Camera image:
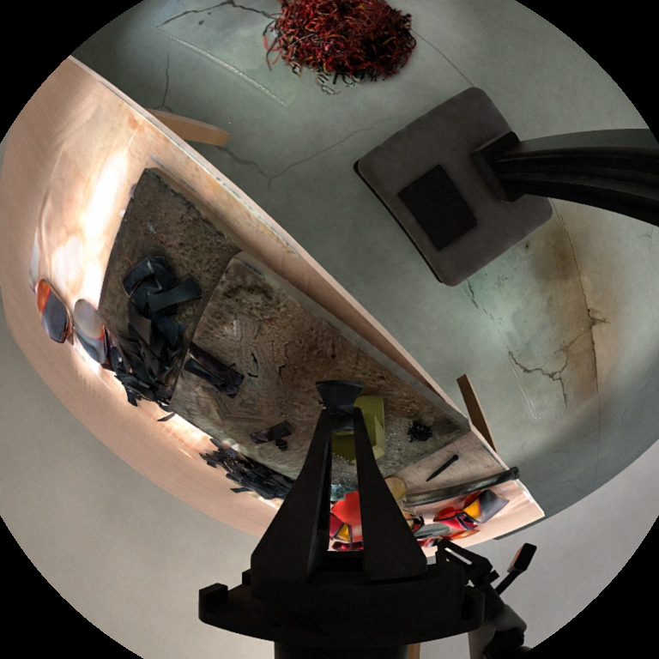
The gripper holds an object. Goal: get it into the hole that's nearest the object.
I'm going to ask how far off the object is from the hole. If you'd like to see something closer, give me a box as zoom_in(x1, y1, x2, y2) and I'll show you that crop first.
zoom_in(290, 360, 400, 470)
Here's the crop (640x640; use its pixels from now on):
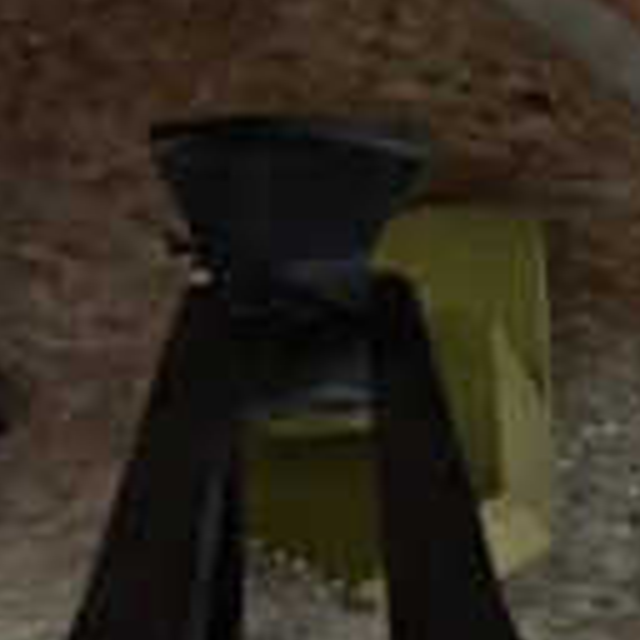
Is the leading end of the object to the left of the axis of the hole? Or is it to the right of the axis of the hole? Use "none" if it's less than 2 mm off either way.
none
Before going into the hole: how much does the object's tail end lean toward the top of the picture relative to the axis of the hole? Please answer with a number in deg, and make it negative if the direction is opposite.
5
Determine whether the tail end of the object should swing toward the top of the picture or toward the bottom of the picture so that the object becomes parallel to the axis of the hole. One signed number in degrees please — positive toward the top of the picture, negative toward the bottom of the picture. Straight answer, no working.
-5
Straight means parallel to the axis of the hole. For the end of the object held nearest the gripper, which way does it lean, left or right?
right
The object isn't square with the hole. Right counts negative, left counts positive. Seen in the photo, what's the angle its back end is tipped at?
-11°
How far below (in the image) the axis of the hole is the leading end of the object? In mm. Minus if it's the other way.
-0.1
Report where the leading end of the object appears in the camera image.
[336, 408]
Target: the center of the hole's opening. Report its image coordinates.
[349, 420]
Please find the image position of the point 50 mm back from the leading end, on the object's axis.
[298, 199]
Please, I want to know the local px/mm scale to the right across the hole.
9.4
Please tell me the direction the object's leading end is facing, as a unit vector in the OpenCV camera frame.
[0.11, 0.64, 0.76]
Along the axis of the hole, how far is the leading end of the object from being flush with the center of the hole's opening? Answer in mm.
5.7 mm
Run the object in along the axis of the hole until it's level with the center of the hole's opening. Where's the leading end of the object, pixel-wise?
[349, 419]
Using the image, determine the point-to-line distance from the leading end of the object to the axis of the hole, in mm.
0.1 mm
